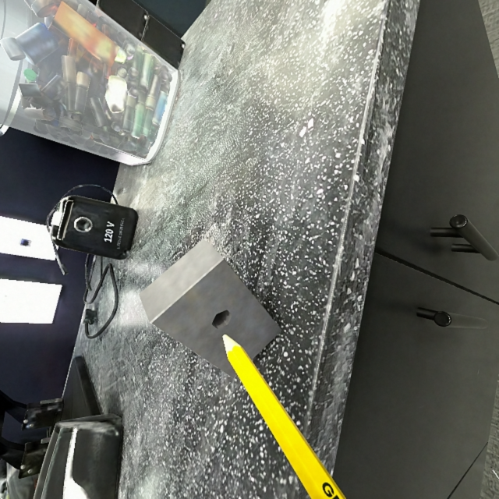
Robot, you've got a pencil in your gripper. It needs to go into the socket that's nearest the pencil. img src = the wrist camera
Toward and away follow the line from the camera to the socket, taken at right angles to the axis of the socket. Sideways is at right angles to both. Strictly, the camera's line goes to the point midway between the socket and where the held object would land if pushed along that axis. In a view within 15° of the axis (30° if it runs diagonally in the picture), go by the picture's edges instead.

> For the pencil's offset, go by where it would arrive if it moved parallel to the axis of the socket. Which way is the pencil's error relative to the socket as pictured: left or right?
Left
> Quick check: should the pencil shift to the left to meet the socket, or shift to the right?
It should shift to the right.
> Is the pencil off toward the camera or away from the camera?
toward the camera
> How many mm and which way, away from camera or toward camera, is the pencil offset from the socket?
2.7 mm toward the camera.
